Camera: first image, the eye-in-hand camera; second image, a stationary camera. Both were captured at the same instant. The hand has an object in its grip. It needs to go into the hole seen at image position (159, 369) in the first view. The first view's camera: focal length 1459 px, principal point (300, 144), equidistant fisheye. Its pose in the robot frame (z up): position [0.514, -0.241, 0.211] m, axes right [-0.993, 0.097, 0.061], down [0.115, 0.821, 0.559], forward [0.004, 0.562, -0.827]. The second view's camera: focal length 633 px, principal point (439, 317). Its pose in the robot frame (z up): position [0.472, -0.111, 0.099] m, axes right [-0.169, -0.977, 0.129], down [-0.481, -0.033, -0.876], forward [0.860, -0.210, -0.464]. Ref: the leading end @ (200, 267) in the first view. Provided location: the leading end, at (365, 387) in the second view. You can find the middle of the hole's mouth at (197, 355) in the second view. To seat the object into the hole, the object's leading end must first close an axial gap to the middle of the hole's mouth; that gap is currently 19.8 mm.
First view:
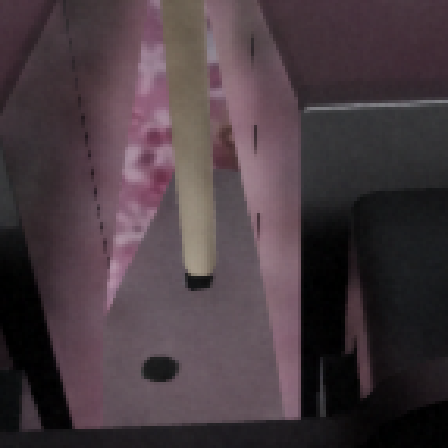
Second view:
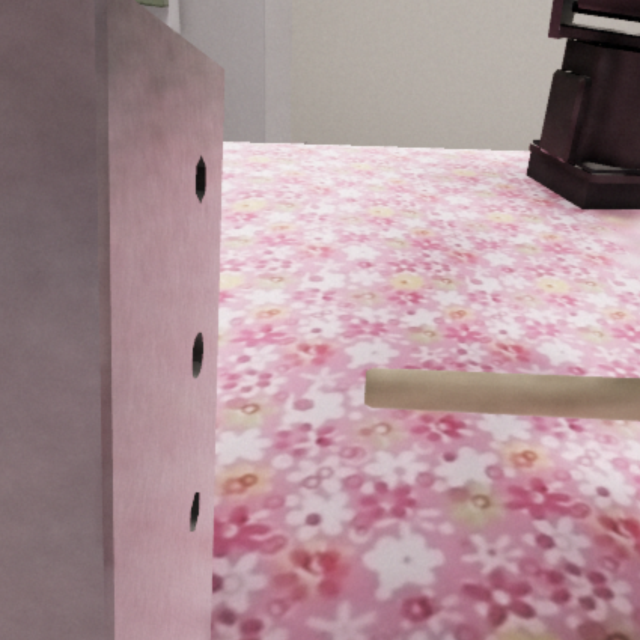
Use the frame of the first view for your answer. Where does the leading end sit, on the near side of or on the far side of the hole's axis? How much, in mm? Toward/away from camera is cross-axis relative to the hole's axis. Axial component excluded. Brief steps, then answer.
The first view: leading end at (200, 267), hole at (159, 369)
The second view: leading end at (365, 387), hole at (197, 355)
Let g be the gap along the axis, d the offset away from the first view's camera, and s the offset to the right in the first view
s ≈ 7.1 mm
In the first view it looks 13.0 mm out along the axis: 0.74 g + 0.68 d - 0.02 s = 13.0
In the second view it looks 2.5 mm across the axis (down is positive): 0.8 d + 0.6 s = 2.5
Solving: g = 19.8 mm, d = -2.2 mm
Answer: 2.2 mm to the near side
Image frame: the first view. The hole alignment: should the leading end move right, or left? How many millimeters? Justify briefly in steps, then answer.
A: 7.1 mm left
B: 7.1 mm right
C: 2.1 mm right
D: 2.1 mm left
Leading end at (200, 267), hole at (159, 369)
Gap along the axis ≈ 19.8 mm
Pushed straight in, it lands at (210, 374)
Its miss has a component of 49.3 px right
Scale that way ≈ 6.95 px/mm
Offset = 49.3 / 6.95 = 7.1 mm
Answer: A
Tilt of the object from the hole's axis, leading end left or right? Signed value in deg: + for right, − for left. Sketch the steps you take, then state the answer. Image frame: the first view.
Leading end at (200, 267)
30 mm back along its center line: (187, 78)
If it were straight, that would be at (185, 77)
The difference has a component of 1.8 px right
At about 8.13 px/mm, that's 1.8 / 8.13 = 0.2 mm
Its tail end leans asin(0.2 / 30) = 0° that way
Answer: 0
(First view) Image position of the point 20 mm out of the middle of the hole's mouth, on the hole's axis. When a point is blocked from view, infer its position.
(147, 261)
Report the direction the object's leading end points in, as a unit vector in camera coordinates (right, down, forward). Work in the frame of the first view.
[0.01, 0.82, 0.57]
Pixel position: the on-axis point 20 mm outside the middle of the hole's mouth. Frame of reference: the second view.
(366, 365)
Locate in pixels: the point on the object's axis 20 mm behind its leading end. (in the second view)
(537, 394)
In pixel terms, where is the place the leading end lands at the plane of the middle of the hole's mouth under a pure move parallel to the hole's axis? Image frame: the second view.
(181, 377)
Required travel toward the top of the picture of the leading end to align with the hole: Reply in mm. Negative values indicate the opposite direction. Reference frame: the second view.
2.6
